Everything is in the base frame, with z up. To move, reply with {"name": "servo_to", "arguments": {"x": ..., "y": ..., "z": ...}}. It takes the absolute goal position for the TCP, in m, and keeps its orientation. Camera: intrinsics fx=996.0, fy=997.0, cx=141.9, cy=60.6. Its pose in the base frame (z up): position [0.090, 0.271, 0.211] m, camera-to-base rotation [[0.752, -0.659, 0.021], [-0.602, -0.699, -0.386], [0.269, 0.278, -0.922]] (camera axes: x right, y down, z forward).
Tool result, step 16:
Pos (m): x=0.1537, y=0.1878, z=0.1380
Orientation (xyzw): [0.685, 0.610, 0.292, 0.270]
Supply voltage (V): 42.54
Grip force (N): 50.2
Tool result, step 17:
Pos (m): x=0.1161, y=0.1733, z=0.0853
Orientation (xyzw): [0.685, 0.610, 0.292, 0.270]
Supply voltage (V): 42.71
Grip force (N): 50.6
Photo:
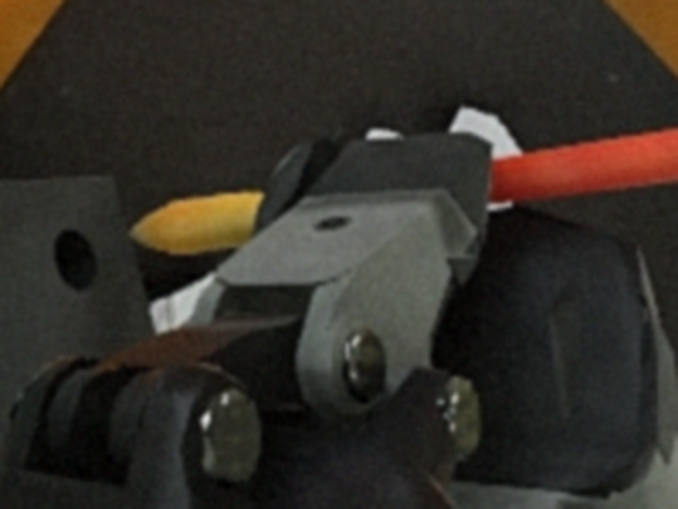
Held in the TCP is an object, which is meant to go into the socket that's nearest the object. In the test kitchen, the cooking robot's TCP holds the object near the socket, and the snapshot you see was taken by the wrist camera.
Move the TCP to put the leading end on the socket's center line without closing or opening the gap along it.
{"name": "servo_to", "arguments": {"x": 0.1113, "y": 0.1786, "z": 0.0922}}
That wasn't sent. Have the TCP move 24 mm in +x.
{"name": "servo_to", "arguments": {"x": 0.1401, "y": 0.1733, "z": 0.0853}}
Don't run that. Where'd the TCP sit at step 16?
x=0.1537, y=0.1878, z=0.1380
